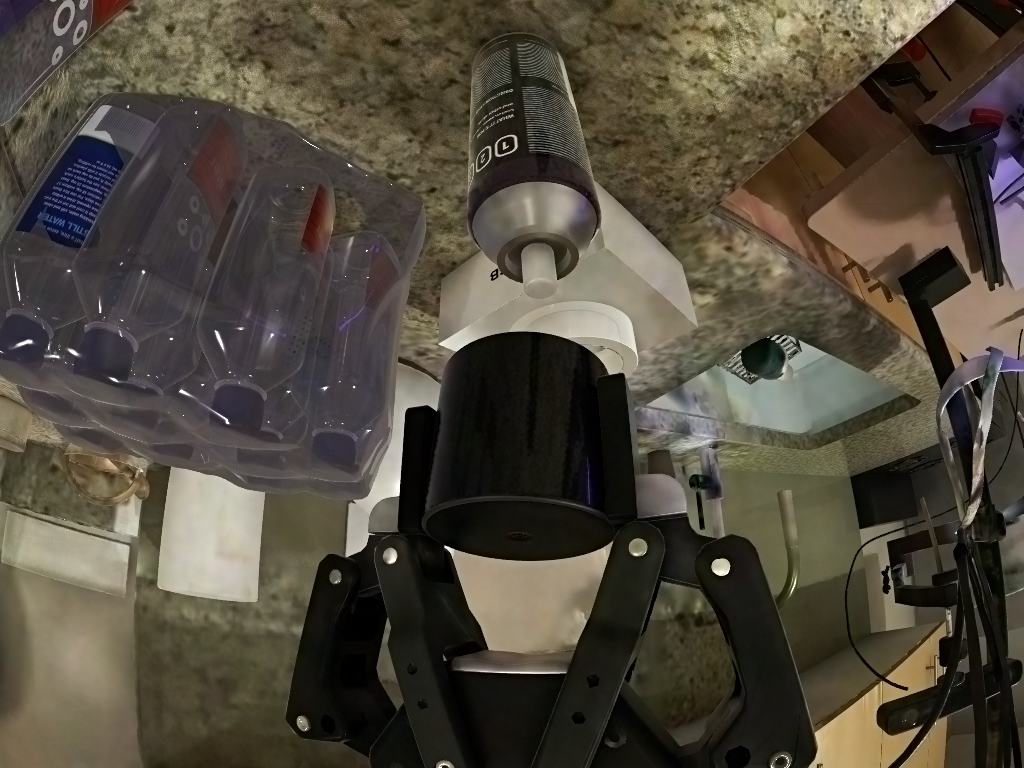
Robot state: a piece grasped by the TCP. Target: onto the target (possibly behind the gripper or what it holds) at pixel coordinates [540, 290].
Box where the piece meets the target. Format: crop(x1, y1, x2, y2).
crop(400, 180, 750, 530)
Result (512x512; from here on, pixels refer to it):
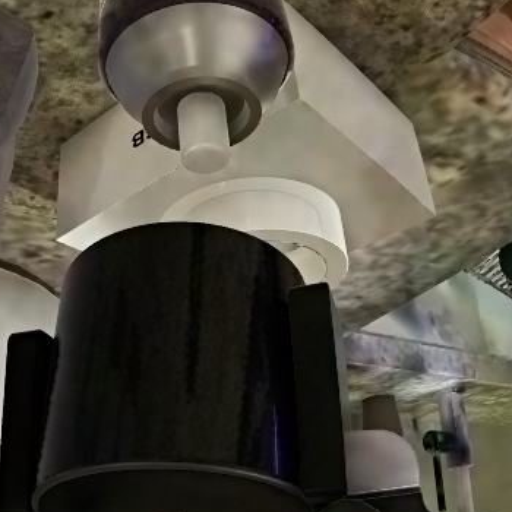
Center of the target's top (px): (205, 162)
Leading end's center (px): (184, 304)
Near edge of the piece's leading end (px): (178, 220)
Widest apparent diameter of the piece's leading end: 246 px
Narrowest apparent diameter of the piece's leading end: 146 px
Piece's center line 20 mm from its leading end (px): (180, 387)
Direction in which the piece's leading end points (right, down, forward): [0.05, -0.80, 0.59]
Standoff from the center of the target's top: 37 mm
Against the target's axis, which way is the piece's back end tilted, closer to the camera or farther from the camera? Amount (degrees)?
12° closer
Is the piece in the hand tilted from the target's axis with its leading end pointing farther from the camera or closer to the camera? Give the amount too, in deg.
12° farther
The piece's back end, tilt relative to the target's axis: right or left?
Left
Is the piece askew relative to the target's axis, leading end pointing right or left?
Right
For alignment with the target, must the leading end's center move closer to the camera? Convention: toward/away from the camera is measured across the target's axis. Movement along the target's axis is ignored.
No
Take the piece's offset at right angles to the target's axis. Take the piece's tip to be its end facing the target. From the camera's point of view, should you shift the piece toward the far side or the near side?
The far side
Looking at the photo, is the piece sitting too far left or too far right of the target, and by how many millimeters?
Too far left, 7 mm
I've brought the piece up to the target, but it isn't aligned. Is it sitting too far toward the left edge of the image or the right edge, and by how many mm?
The left edge, 7 mm
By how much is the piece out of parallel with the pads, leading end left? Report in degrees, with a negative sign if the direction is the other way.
1
